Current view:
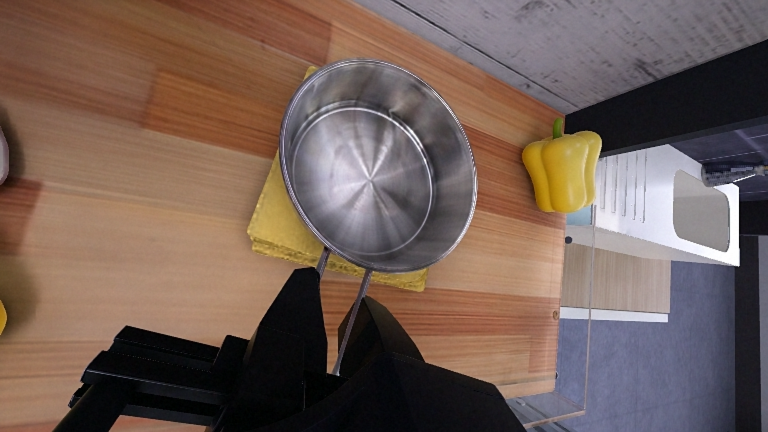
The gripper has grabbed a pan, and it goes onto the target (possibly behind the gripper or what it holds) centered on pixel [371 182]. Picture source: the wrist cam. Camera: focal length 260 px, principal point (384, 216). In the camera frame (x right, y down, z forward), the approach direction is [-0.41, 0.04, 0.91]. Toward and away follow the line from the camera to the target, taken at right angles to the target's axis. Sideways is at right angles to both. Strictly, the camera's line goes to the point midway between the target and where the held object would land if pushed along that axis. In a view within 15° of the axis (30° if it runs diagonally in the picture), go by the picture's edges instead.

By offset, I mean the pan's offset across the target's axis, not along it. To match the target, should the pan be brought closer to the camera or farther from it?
Farther
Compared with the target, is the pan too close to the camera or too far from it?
Too close
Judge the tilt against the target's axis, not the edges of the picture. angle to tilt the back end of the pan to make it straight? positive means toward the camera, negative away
+5.7°
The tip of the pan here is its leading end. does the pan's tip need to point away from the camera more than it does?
yes
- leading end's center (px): (370, 179)
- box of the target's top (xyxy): [242, 60, 459, 287]
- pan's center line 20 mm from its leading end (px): (386, 168)
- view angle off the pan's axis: 29.7°
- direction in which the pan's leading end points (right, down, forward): [-0.46, 0.16, 0.88]
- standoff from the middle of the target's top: 8.8 mm
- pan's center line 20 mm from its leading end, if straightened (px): (385, 172)
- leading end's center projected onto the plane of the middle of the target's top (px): (364, 182)
